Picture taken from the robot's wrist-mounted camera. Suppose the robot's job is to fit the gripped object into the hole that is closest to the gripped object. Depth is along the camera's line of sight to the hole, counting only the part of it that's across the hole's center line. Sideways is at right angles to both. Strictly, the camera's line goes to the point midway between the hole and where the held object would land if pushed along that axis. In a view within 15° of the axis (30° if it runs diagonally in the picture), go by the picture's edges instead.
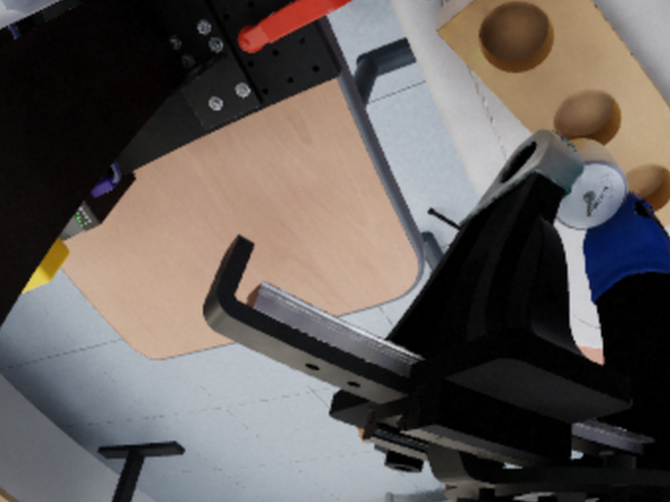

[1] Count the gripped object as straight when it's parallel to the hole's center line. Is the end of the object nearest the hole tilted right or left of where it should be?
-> left
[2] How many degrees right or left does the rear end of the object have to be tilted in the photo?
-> 6° left.
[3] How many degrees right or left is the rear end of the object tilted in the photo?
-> 6° right.
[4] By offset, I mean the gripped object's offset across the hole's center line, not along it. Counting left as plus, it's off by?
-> 10.3 mm
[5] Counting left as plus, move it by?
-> -10.3 mm
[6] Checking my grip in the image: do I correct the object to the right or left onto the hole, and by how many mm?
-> Right, 10.3 mm
